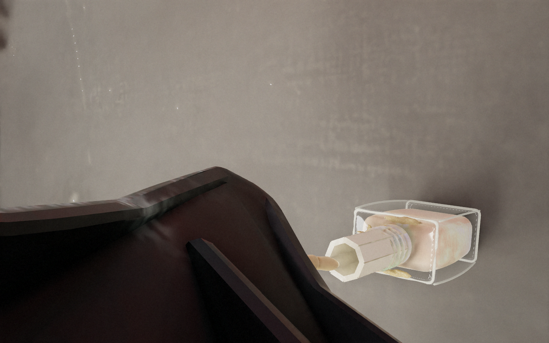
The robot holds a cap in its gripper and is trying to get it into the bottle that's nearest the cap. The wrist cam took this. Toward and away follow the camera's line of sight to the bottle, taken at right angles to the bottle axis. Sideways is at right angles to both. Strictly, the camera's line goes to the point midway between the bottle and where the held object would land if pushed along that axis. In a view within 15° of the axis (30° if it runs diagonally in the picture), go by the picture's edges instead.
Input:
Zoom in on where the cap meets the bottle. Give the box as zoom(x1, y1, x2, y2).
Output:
zoom(310, 220, 410, 320)
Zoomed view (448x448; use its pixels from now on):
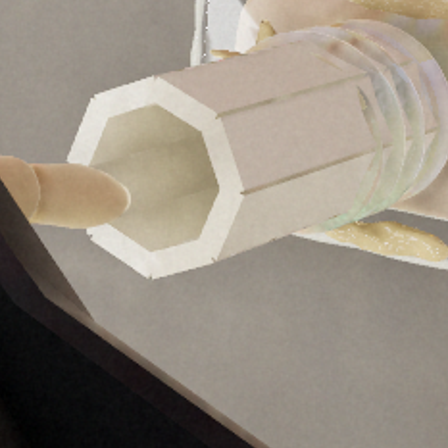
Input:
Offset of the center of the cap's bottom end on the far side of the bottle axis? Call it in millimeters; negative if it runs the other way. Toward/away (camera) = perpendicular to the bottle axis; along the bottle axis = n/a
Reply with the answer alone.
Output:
-0.4
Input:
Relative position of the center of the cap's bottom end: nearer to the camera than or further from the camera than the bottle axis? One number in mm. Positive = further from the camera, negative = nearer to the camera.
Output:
-0.4
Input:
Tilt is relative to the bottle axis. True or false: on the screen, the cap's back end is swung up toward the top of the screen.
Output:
True
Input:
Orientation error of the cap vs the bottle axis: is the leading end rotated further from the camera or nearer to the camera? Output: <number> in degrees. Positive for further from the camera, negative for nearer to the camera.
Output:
6
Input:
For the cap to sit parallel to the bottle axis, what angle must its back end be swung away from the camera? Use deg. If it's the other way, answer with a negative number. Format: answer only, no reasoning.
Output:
6
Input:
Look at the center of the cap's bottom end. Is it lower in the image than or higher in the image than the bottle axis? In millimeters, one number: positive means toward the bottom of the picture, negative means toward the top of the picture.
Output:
0.3
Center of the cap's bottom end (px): [111, 197]
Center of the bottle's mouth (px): [153, 177]
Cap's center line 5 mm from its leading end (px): [64, 195]
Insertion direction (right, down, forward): [0.62, -0.03, 0.79]
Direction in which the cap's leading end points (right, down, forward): [0.58, 0.16, 0.80]
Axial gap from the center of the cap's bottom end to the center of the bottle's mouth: 5.3 mm
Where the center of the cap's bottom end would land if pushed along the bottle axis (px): [162, 181]
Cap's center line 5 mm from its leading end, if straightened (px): [60, 213]
